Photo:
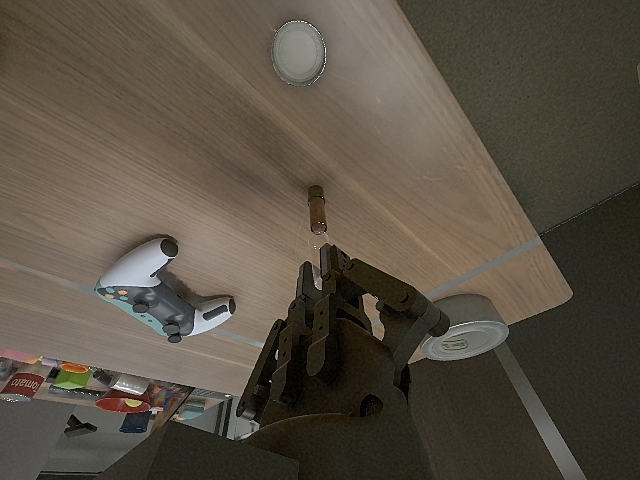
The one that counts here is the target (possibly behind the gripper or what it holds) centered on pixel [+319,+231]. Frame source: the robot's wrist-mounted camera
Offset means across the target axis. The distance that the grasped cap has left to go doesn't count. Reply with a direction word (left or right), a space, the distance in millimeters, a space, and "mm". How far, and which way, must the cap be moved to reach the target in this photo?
right 1.5 mm

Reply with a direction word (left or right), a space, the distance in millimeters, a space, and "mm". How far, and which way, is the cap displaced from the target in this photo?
left 1.5 mm

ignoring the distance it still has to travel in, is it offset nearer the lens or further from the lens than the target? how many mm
further from the lens, 5.9 mm

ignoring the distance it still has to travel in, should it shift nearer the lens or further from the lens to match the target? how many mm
nearer the lens, 5.9 mm

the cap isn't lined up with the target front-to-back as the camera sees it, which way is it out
back, away from the camera
